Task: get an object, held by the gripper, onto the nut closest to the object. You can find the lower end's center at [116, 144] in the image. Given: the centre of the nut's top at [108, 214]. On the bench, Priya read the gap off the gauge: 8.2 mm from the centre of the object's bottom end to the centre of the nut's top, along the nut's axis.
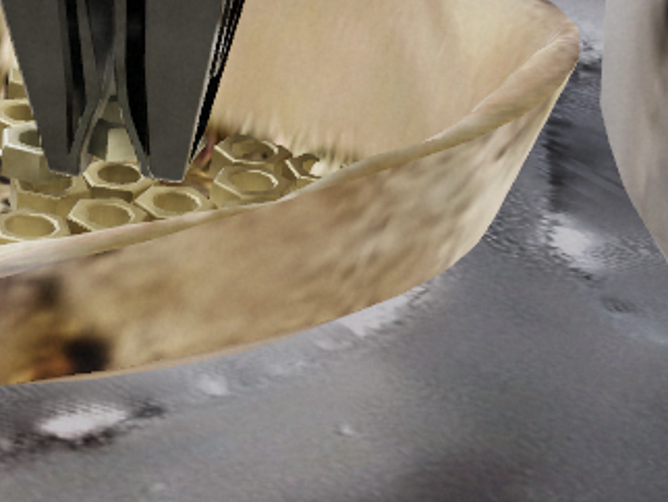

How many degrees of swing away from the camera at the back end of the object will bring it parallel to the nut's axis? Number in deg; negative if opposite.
3

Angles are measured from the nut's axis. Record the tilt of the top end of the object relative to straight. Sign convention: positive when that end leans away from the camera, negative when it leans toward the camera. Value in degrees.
-3°

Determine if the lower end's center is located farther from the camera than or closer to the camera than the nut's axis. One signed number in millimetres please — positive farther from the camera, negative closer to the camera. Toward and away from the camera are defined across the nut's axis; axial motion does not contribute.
-0.3
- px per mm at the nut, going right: 9.4
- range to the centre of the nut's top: 20.4 cm
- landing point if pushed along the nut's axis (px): [108, 215]
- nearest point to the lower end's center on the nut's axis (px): [116, 142]
